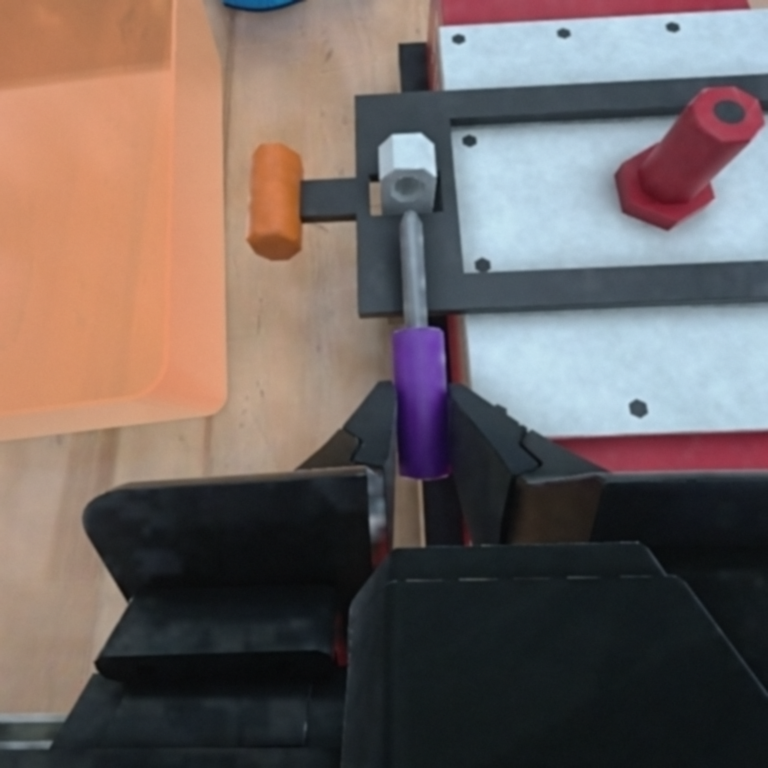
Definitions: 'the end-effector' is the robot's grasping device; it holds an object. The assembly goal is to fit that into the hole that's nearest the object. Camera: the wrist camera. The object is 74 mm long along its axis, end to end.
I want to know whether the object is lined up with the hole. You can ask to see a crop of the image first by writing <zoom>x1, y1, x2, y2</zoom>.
<zoom>300, 150, 500, 350</zoom>
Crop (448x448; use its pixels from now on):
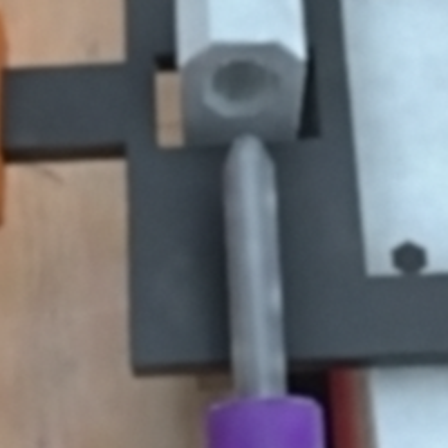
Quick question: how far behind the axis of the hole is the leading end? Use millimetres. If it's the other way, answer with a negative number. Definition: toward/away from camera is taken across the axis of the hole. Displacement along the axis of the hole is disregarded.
-2
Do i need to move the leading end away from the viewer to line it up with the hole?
Yes
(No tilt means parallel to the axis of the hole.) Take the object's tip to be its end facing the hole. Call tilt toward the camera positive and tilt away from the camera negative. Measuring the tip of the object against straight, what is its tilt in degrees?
+11°
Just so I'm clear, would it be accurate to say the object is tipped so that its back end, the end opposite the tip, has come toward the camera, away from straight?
No
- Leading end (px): (246, 139)
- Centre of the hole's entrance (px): (241, 88)
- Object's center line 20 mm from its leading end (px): (254, 294)
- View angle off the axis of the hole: 50°
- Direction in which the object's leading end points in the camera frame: [-0.05, -1.00, 0.05]
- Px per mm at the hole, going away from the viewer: 5.5
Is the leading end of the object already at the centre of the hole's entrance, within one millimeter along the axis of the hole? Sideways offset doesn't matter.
No
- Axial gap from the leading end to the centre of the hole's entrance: 9 mm
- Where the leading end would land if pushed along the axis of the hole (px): (243, 79)
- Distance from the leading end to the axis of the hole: 2 mm
